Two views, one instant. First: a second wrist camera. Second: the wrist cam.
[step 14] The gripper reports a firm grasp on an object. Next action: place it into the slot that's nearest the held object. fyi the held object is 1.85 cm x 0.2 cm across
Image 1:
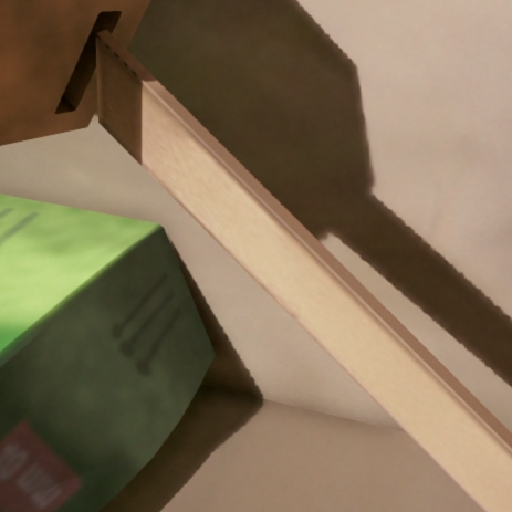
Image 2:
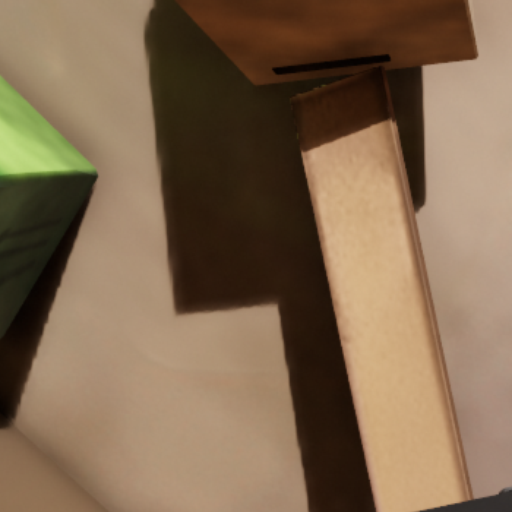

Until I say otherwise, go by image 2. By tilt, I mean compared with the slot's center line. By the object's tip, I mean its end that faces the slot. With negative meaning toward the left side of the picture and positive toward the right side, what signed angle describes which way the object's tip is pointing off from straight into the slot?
-5°

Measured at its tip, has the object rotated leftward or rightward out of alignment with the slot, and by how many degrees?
Leftward, 5°

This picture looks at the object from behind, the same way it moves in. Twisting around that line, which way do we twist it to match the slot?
Clockwise.

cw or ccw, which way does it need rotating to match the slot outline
cw

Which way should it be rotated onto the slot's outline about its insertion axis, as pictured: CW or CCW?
CW
